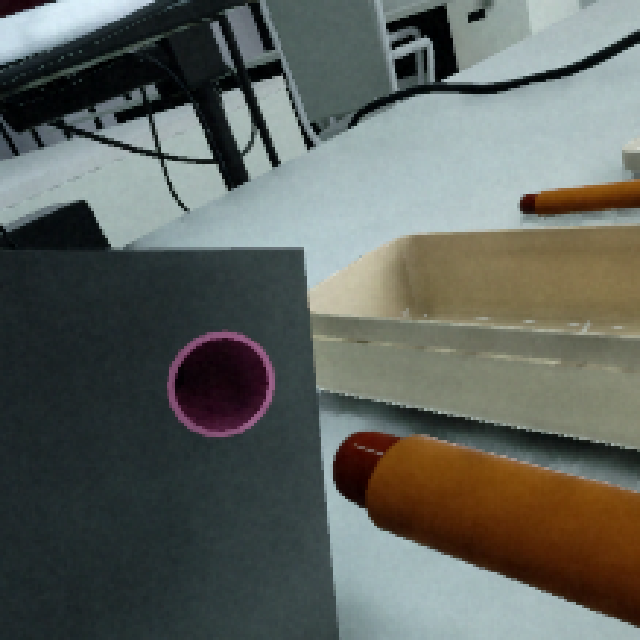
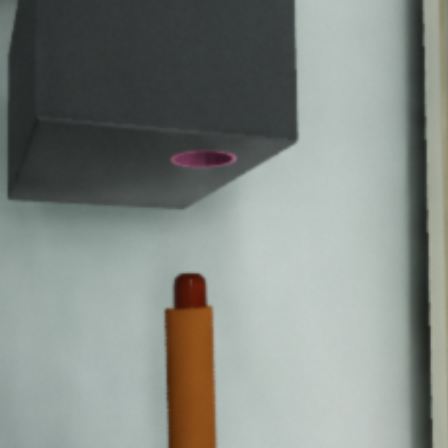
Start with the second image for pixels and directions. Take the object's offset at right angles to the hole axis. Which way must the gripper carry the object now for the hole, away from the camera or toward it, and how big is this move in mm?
Toward the camera, 3.6 mm.

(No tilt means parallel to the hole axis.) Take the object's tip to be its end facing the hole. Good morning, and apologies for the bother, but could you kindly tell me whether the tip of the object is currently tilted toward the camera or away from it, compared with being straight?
Toward

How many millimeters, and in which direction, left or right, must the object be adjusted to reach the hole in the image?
3.3 mm, right
